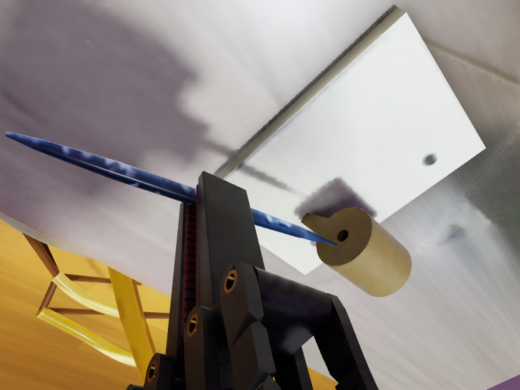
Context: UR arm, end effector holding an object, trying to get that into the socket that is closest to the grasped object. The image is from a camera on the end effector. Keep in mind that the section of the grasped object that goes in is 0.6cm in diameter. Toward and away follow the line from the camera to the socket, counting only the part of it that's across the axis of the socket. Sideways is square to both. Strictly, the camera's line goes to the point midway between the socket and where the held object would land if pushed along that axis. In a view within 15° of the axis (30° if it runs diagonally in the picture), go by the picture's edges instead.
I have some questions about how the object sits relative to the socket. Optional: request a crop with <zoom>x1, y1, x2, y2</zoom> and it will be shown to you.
<zoom>290, 190, 390, 290</zoom>
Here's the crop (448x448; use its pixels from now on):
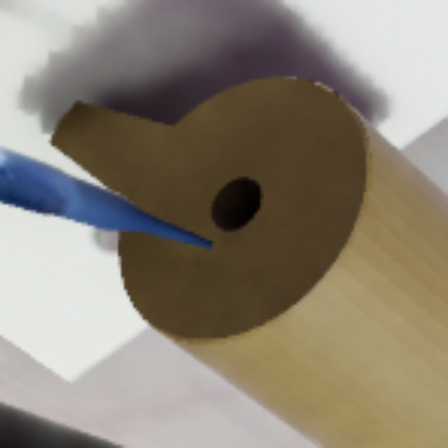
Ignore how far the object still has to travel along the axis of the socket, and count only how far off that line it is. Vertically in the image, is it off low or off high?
Low
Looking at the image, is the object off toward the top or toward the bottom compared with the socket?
It's off toward the bottom of the image.
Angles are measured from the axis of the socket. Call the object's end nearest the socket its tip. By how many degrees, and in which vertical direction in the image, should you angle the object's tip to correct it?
14° down
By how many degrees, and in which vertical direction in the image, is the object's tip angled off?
14° up
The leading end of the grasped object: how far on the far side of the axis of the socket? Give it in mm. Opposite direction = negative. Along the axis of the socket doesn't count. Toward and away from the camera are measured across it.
-3.2
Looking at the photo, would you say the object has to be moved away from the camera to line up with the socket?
Yes
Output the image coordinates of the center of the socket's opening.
x=236, y=204
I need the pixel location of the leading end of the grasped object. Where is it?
x=210, y=244
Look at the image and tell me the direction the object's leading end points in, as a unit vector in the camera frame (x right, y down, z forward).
[0.80, 0.30, 0.52]
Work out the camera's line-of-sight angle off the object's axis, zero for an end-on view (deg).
46°
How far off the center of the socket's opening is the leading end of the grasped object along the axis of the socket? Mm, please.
2.3 mm
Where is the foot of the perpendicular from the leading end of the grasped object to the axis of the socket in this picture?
x=226, y=195
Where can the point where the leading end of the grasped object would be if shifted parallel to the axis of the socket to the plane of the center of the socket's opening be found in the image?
x=220, y=252
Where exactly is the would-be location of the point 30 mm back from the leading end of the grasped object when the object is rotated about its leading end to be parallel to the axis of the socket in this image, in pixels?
x=62, y=128
